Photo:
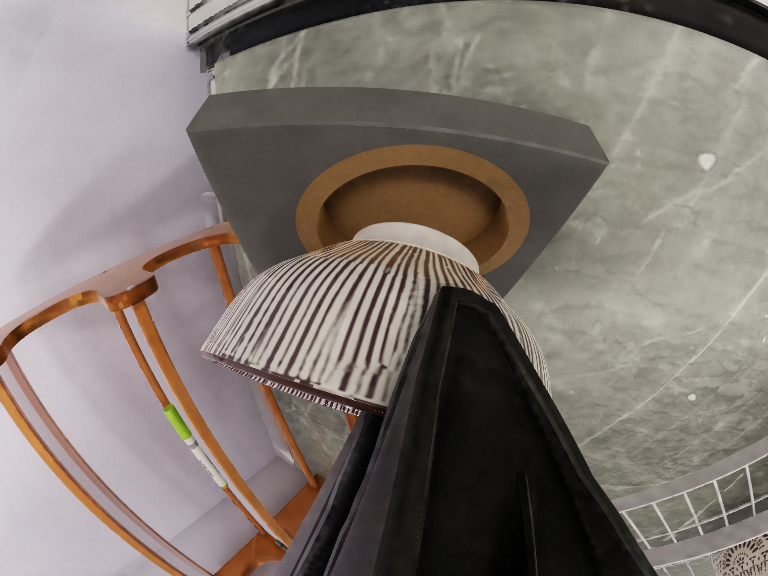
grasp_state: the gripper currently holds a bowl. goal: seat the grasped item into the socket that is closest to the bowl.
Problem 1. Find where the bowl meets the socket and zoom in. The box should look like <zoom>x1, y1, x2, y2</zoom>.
<zoom>240, 80, 680, 520</zoom>
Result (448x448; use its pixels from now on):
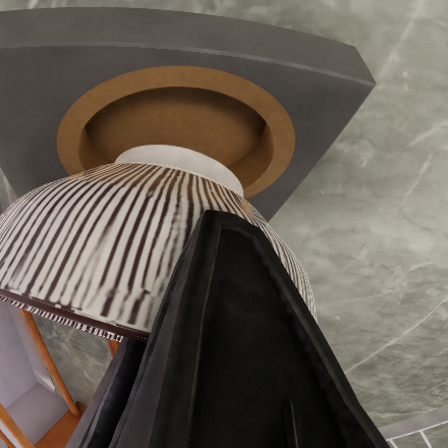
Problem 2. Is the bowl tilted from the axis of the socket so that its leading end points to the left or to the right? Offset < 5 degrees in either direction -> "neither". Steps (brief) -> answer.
Leading end at (177, 184)
50 mm back along its center line: (141, 316)
If it were straight, that would be at (178, 320)
The difference has a component of 37.6 px to the left
At about 3.13 px/mm, that's 37.6 / 3.13 = 12.0 mm
Its tail end leans asin(12.0 / 50) = 14° that way, so its leading end points to the right
Final answer: Right
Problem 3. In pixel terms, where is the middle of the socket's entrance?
(176, 159)
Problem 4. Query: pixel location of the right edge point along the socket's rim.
(272, 159)
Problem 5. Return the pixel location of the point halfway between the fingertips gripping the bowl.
(251, 258)
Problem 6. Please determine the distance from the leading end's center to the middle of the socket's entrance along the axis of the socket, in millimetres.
10.4
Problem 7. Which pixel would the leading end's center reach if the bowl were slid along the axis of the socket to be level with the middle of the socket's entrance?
(177, 161)
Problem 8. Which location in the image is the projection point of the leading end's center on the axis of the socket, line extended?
(176, 182)
